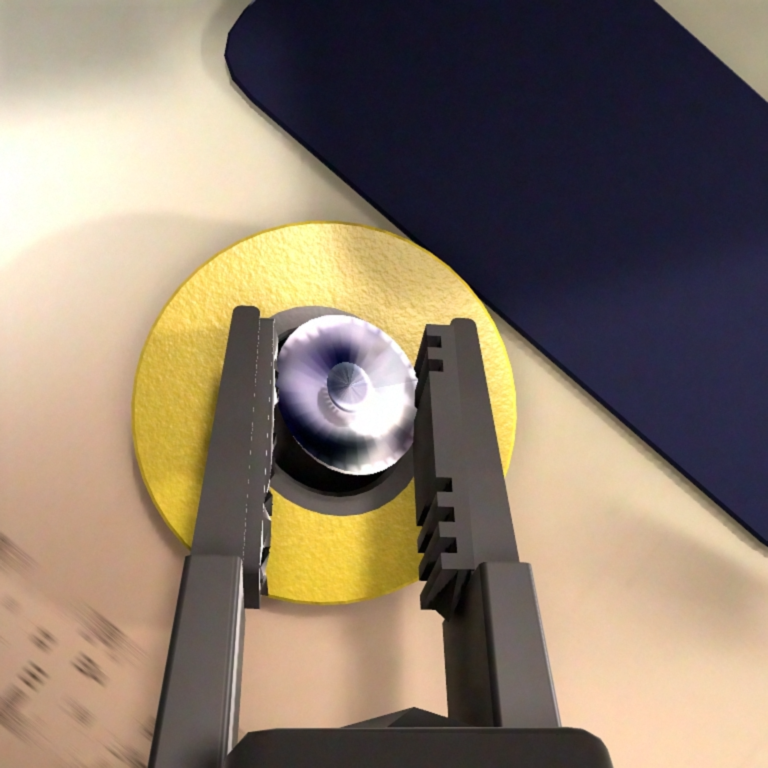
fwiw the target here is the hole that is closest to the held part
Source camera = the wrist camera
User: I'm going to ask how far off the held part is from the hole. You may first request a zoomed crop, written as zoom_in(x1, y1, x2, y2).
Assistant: zoom_in(150, 130, 520, 500)
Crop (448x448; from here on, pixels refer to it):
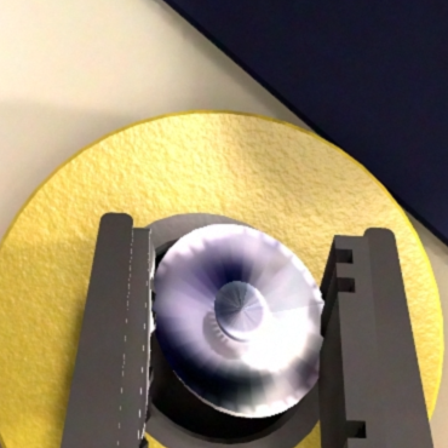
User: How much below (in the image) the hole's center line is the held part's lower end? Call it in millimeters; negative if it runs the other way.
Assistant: -1.4
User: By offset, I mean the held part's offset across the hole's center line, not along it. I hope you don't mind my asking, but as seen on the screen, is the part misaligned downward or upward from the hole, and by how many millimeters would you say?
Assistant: Upward, 1.4 mm
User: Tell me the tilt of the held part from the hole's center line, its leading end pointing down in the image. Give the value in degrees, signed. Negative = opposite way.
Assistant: 1
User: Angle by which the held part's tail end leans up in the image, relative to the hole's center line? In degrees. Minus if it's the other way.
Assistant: 1
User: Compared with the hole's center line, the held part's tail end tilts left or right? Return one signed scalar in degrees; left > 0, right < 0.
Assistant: 0
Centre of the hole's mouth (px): (216, 339)
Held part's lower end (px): (240, 328)
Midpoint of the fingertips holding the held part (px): (244, 264)
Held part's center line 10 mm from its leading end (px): (244, 323)
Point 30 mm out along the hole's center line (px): (225, 333)
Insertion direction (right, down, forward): [-0.10, 0.05, 0.99]
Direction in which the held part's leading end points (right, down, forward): [-0.10, 0.08, 0.99]
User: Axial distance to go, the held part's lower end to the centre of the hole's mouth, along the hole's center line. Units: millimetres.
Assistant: Hard to tell from nearly end-on: roughly 0 to 12 mm. A look from the side would help.
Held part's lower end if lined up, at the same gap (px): (218, 338)
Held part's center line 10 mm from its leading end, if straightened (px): (244, 325)
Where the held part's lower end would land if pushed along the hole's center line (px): (237, 329)
